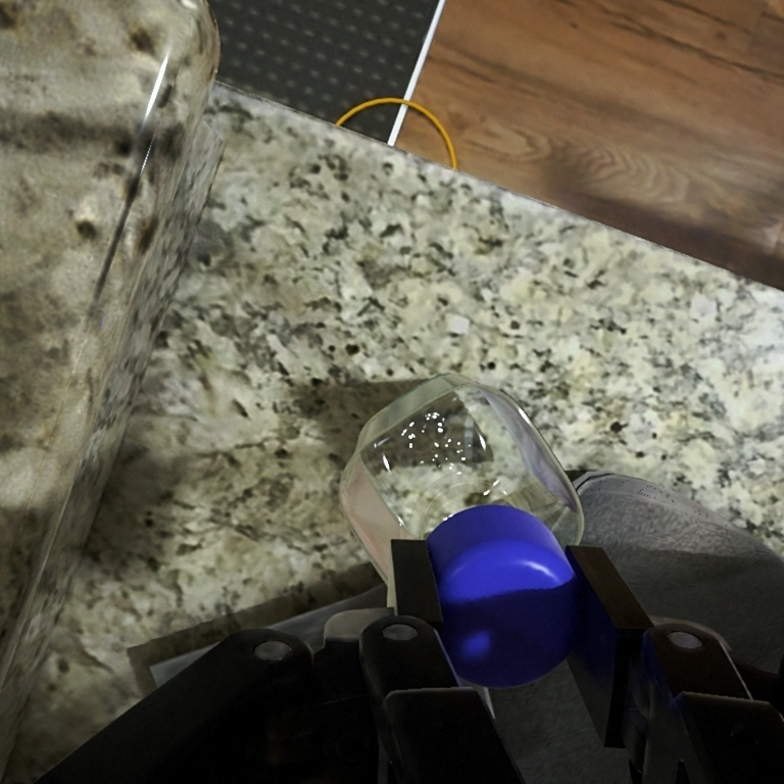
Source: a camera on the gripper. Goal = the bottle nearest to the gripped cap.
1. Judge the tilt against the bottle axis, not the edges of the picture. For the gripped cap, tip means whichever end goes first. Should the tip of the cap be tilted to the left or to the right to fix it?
The tip should be tilted to the right.
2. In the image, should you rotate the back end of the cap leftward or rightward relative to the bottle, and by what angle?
Leftward, 4°
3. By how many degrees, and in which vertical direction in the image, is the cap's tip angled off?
11° up
